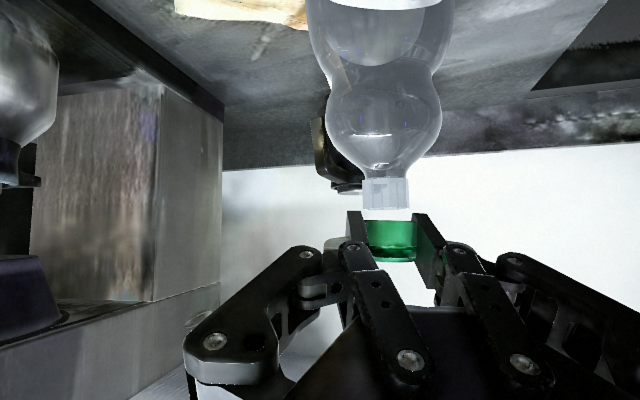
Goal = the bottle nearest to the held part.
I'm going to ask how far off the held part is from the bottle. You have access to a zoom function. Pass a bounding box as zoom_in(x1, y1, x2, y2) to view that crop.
zoom_in(340, 160, 450, 270)
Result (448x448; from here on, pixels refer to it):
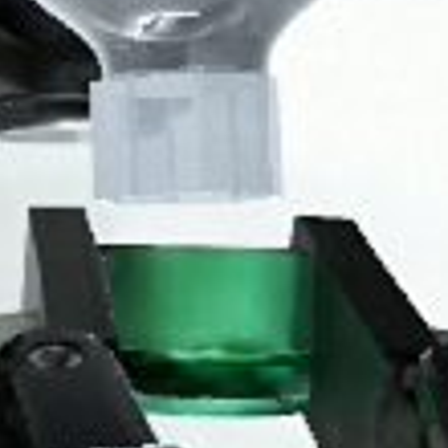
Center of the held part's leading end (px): (190, 246)
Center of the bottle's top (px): (187, 200)
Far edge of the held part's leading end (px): (190, 248)
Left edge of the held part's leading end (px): (69, 244)
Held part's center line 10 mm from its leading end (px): (189, 325)
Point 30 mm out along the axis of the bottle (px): (195, 427)
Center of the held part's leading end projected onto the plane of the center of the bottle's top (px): (188, 196)

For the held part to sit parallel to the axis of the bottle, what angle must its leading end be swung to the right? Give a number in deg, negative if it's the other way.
-2

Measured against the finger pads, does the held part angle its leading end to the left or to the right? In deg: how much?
0 deg

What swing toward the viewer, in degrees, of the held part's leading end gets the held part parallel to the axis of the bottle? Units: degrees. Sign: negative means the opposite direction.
0
